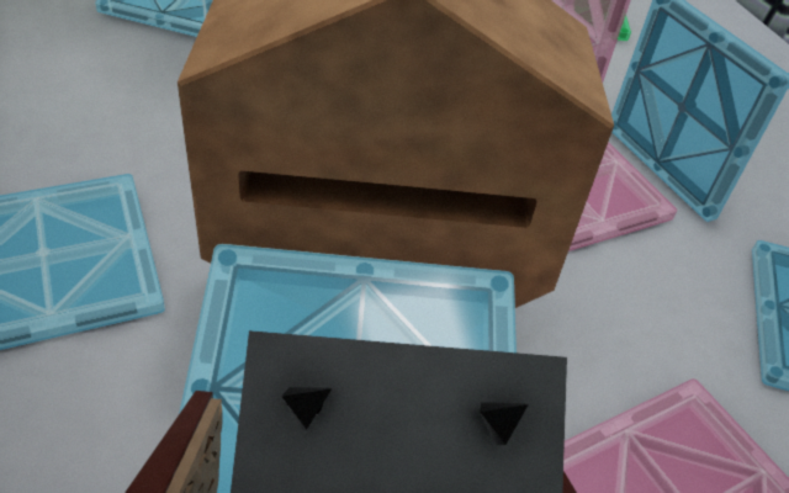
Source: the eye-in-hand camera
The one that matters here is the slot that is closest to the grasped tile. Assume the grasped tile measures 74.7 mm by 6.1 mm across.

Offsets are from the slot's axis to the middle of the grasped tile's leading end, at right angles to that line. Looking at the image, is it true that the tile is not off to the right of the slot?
Yes
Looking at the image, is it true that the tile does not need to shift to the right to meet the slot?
No
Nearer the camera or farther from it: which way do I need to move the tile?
Nearer the camera.
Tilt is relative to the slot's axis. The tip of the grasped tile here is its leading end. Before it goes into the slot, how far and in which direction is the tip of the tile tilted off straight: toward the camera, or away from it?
13° toward the camera
